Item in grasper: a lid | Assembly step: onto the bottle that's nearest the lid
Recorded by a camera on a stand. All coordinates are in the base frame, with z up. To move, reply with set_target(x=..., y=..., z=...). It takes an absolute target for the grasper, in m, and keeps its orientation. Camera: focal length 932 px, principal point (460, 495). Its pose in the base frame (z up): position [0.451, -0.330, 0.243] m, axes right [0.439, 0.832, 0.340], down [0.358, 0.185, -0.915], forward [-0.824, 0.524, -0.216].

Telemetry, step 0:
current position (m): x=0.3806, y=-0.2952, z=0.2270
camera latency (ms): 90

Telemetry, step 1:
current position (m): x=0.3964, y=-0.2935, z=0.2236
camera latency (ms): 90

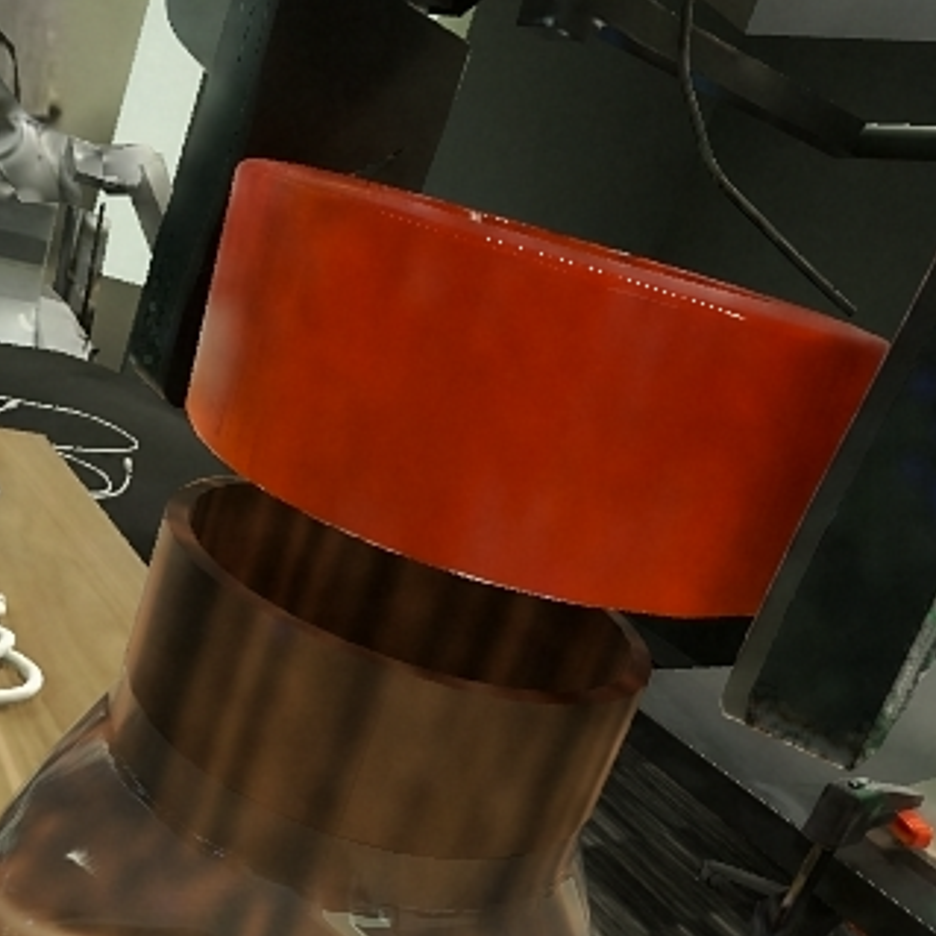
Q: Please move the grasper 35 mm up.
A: set_target(x=0.3964, y=-0.2935, z=0.2586)
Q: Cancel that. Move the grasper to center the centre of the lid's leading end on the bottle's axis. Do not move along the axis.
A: set_target(x=0.3944, y=-0.2959, z=0.2236)
